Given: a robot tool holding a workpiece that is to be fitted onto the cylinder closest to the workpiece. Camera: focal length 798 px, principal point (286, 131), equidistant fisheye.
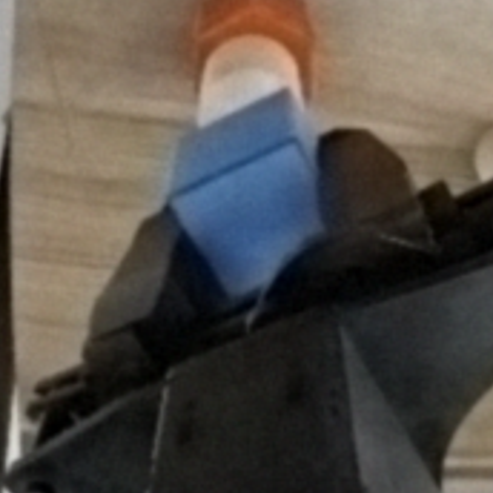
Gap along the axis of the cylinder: 30 mm
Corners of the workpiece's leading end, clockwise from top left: (173, 139), (289, 83), (341, 182), (230, 232)
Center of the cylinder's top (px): (251, 120)
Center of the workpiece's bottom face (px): (258, 161)
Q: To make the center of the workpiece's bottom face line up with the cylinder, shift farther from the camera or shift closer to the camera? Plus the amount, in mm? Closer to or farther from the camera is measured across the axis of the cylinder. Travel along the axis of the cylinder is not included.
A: 3 mm farther
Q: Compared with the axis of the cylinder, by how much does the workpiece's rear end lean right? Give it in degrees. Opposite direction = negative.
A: 0
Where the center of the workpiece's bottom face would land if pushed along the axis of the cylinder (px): (256, 110)
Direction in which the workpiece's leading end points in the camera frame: [-0.05, -0.40, 0.92]
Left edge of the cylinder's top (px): (196, 122)
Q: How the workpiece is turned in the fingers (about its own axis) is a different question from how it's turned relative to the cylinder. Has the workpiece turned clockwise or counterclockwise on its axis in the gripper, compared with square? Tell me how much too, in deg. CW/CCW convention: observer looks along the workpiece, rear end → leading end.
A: 1 deg clockwise
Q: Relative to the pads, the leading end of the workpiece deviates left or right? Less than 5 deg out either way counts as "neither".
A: neither
